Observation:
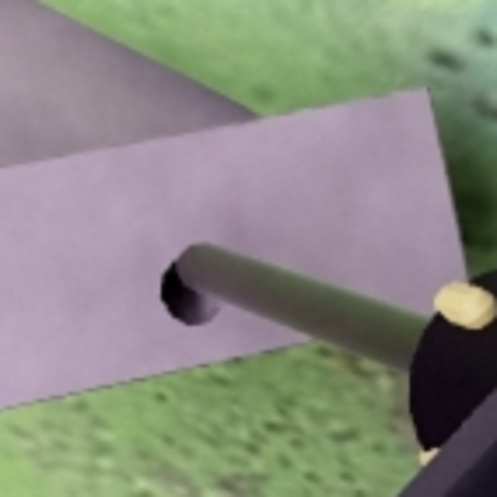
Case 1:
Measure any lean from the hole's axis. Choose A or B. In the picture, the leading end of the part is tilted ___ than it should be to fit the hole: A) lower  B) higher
B
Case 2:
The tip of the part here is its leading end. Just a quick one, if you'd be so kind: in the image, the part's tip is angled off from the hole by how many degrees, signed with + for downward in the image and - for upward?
-11.4°
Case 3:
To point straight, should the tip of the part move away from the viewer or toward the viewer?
toward
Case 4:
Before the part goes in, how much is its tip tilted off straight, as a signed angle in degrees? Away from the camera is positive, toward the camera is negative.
+8.8°
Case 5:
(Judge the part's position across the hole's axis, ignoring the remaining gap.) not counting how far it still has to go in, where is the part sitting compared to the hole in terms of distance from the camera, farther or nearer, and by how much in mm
nearer, 3.5 mm
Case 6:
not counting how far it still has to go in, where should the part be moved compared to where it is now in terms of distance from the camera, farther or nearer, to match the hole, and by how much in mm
farther, 3.5 mm
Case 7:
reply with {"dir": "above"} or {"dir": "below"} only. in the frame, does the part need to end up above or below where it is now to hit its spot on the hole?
{"dir": "below"}
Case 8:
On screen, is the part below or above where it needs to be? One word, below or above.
above
